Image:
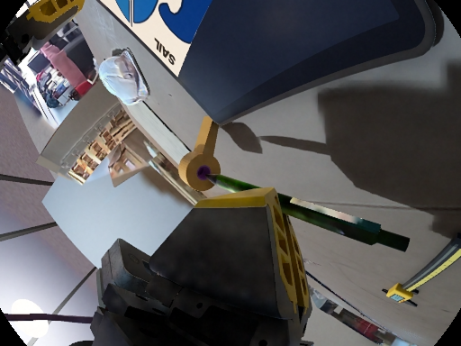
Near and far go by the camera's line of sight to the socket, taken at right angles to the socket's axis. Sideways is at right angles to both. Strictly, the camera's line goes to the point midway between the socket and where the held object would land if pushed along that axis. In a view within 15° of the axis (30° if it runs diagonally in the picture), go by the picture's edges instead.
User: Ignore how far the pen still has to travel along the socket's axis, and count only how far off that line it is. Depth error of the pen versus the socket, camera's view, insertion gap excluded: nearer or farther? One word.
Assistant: nearer
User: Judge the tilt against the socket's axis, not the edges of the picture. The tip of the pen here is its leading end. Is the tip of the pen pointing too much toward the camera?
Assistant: Yes
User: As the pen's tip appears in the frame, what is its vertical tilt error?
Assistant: Tip tilted down
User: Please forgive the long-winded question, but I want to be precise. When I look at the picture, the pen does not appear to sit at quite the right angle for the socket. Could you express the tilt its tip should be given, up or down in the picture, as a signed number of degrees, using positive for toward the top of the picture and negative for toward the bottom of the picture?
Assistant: +4°
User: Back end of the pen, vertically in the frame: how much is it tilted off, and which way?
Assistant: 4°, up
